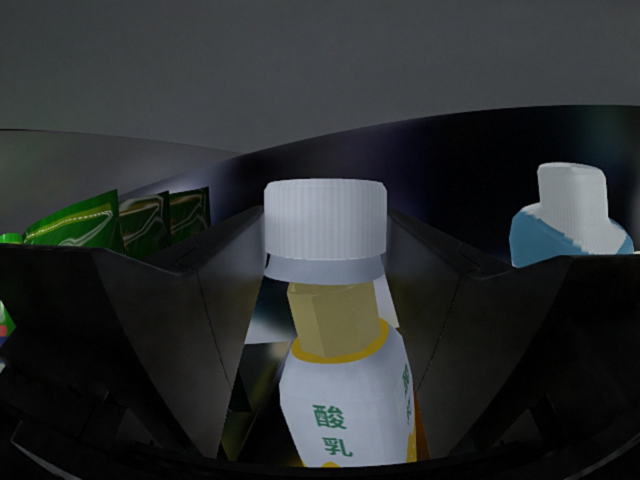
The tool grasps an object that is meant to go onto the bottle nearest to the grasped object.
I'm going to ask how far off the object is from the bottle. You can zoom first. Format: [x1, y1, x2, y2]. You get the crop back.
[170, 140, 430, 400]
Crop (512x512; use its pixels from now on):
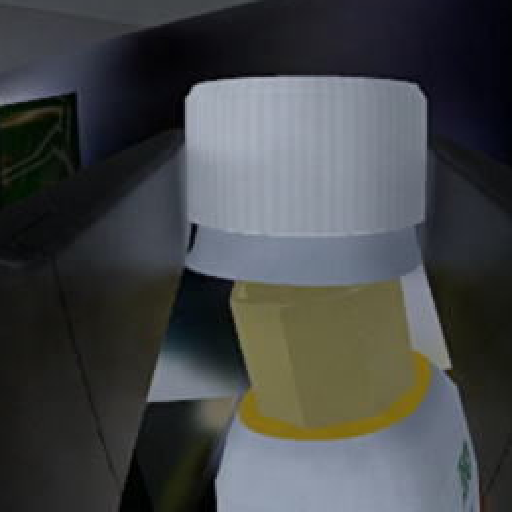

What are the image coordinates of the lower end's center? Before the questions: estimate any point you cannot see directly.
[306, 256]

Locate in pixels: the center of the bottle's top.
[312, 273]

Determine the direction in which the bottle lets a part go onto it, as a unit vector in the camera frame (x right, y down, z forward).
[0.20, 0.96, 0.17]

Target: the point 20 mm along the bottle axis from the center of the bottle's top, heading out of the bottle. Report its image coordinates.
[290, 164]

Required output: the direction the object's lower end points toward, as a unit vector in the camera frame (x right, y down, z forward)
[0.00, 0.99, 0.11]

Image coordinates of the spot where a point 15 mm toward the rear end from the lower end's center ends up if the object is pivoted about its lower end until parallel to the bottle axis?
[286, 162]

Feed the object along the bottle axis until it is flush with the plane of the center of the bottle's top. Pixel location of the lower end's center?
[314, 295]

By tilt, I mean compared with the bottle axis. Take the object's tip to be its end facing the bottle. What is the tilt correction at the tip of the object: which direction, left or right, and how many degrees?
Right, 11°

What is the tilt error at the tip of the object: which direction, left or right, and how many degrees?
Left, 11°

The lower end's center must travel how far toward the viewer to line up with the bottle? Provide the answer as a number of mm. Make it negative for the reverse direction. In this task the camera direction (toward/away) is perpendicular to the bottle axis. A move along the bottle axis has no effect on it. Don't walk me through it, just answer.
-11.7

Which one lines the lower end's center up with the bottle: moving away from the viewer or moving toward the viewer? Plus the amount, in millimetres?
11.7 mm away

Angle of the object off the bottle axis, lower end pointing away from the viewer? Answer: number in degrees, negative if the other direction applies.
-4

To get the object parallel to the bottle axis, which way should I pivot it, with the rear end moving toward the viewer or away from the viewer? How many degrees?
4° toward
